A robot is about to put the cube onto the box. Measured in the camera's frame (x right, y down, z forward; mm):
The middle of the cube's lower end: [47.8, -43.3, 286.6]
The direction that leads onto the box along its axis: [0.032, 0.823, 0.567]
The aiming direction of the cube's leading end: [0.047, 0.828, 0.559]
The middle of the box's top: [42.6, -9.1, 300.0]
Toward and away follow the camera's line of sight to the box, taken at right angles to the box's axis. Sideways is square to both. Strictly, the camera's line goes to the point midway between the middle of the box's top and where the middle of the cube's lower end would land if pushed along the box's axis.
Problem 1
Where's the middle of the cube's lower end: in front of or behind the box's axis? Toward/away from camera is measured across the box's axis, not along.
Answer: behind
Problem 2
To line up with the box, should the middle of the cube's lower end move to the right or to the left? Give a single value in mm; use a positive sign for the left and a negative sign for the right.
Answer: 5
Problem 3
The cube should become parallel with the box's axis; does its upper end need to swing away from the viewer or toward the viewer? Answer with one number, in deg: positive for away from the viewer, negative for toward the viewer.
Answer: 0
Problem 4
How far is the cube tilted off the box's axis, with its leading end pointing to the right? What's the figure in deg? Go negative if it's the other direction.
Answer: 1
